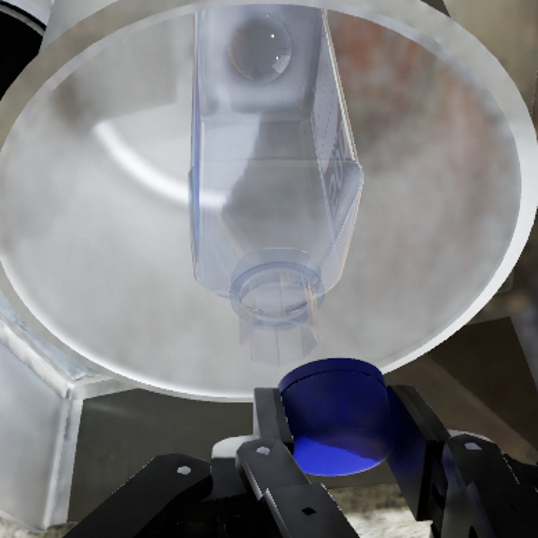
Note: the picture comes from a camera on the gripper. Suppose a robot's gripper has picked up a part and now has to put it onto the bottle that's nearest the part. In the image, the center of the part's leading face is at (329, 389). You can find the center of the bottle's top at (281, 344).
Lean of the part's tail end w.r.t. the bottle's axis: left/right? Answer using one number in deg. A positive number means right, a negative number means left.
1
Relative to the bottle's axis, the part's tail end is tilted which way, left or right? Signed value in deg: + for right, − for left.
1
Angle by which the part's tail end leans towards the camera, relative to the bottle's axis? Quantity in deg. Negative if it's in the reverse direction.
1
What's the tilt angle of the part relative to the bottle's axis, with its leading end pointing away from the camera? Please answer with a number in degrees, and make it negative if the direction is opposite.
1
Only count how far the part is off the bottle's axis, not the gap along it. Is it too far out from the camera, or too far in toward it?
Too far in toward the camera, 2.5 mm.
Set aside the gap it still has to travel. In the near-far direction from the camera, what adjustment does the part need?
Move it farther from the camera.
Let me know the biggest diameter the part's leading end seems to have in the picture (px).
109
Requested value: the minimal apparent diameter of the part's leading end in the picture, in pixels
57
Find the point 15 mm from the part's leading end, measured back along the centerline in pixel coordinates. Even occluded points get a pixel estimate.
(336, 434)
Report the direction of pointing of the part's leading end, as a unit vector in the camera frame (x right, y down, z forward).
[-0.03, -0.83, 0.56]
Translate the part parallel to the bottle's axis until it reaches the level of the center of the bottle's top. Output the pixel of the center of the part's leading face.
(322, 335)
